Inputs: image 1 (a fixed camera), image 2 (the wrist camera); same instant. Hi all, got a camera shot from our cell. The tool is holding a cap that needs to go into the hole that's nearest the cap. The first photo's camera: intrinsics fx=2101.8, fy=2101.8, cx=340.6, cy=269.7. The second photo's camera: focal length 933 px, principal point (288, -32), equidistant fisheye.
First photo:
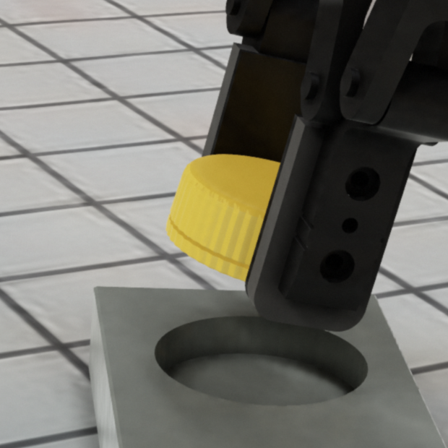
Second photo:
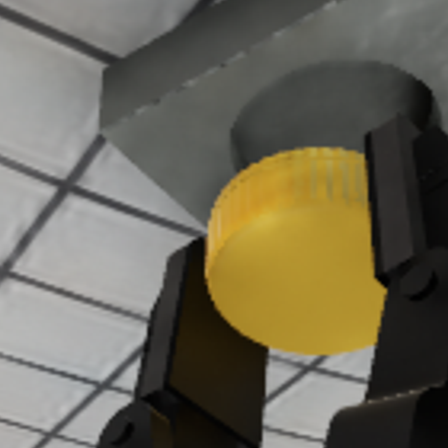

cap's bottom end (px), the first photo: (264, 254)
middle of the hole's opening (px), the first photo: (261, 358)
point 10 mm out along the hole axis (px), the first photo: (266, 311)
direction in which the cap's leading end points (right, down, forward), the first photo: [-0.28, 0.91, 0.30]
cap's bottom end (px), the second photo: (319, 233)
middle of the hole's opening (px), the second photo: (337, 142)
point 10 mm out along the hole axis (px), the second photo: (344, 180)
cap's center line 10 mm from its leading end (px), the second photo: (319, 272)
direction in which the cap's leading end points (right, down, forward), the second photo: [0.02, -0.44, 0.90]
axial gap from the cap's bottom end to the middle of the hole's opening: 19.1 mm
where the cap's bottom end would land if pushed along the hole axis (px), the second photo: (307, 158)
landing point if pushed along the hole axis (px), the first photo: (255, 344)
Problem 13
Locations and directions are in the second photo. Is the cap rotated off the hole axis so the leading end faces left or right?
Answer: right
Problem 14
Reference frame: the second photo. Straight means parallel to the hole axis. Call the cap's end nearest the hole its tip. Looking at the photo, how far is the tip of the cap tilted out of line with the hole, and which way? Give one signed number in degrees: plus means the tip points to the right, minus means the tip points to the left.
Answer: 6°
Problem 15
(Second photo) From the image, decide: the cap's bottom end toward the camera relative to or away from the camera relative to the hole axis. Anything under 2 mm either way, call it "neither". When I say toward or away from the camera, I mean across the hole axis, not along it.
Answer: away
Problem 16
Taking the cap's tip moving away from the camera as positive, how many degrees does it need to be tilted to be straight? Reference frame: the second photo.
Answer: -9°
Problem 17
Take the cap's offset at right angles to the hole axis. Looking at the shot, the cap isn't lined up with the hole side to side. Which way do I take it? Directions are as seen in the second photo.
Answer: Right
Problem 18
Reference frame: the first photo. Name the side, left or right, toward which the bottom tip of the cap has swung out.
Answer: left
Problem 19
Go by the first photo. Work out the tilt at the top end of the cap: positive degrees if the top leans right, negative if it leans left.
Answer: +10°
